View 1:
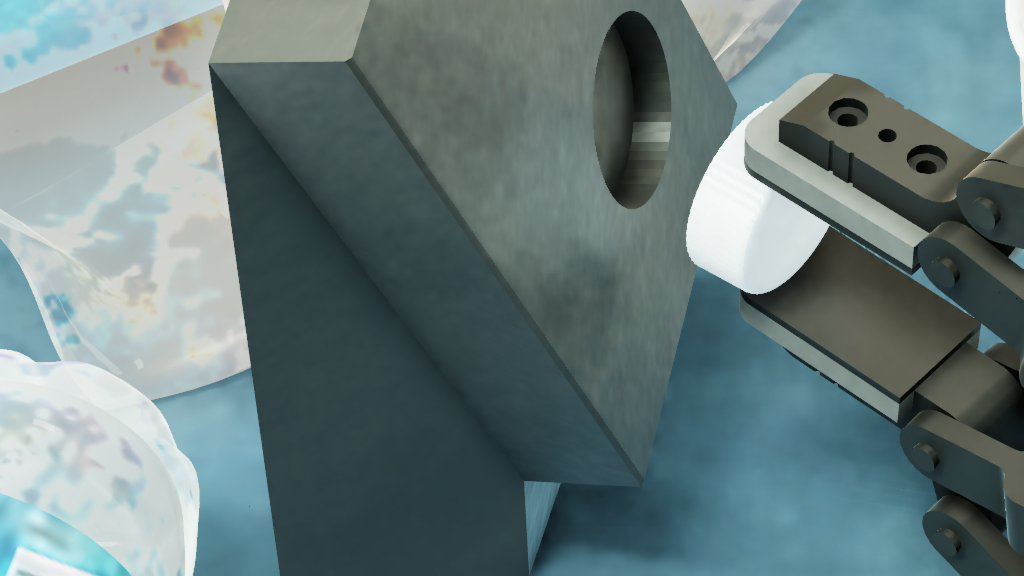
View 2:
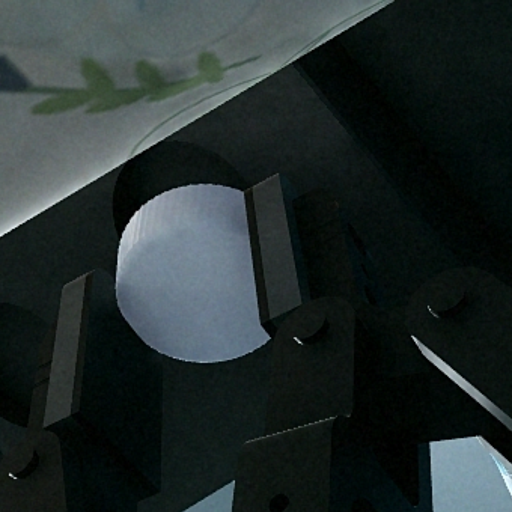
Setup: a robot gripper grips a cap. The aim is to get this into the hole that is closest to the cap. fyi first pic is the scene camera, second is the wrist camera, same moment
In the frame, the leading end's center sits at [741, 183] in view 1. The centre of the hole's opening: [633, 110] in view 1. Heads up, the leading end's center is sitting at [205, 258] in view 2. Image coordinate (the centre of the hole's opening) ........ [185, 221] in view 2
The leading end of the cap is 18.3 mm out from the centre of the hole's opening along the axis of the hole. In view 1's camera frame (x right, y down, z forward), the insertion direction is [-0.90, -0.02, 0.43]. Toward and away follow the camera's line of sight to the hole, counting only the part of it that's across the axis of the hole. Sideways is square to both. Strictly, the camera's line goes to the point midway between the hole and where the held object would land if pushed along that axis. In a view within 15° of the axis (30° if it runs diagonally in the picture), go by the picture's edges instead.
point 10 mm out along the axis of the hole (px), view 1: [687, 109]
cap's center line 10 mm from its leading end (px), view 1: [789, 210]
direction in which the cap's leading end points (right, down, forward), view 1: [-0.77, -0.46, 0.44]
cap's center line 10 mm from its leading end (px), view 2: [205, 290]
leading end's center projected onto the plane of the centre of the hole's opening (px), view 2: [244, 224]
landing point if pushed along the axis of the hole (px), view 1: [642, 182]
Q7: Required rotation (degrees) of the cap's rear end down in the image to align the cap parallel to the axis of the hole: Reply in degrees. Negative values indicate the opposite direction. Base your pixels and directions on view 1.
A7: -26.0
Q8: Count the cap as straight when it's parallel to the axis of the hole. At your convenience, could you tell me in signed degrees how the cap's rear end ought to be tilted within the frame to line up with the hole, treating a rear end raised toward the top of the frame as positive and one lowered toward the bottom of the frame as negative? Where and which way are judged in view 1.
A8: +26.0°
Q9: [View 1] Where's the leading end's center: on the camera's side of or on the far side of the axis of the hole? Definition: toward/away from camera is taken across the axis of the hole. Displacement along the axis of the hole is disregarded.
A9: far side
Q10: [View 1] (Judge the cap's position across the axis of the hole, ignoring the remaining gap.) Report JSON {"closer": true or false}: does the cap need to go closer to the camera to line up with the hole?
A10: {"closer": true}
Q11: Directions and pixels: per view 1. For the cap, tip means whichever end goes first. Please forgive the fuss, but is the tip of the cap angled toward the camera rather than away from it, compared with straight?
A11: No
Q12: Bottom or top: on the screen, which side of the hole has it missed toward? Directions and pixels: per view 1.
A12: bottom
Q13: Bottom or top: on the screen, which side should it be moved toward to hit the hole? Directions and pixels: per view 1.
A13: top
